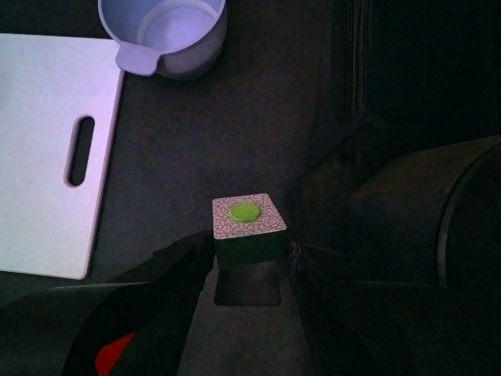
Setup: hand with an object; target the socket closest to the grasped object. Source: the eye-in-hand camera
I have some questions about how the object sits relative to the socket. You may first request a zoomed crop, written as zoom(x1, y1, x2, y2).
zoom(190, 150, 370, 330)
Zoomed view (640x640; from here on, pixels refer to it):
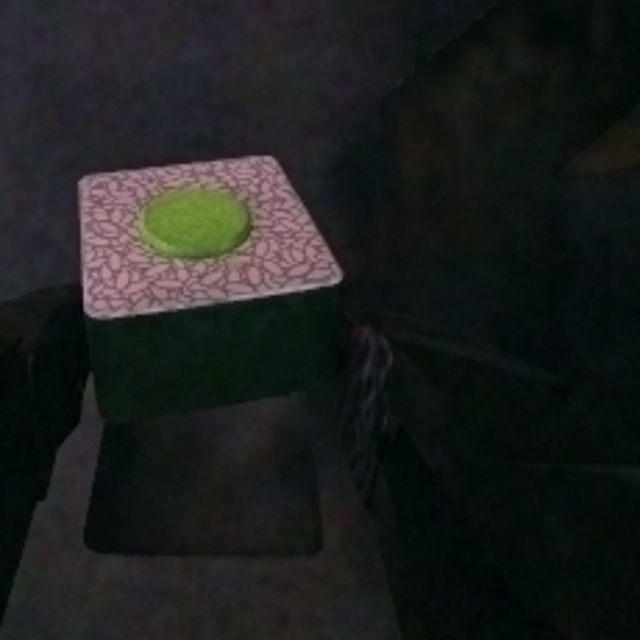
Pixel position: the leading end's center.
(199, 319)
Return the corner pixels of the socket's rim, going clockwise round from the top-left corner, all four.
(117, 355), (300, 355), (328, 557), (78, 556)
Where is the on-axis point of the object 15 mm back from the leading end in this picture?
(198, 252)
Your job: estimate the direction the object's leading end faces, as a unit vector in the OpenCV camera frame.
[0.01, 0.89, 0.47]
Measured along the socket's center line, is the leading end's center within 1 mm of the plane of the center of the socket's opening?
no
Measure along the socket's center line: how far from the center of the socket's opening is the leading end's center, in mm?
29 mm
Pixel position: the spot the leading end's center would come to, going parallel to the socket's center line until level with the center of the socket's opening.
(204, 425)
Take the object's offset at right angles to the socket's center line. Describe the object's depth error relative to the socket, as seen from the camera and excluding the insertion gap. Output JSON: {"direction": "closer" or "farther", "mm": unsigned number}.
{"direction": "farther", "mm": 3}
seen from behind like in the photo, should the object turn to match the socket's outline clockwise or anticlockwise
clockwise
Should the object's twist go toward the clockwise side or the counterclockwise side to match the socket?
clockwise
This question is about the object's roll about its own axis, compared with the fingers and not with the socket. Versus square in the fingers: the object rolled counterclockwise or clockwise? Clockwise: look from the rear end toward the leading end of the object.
counterclockwise
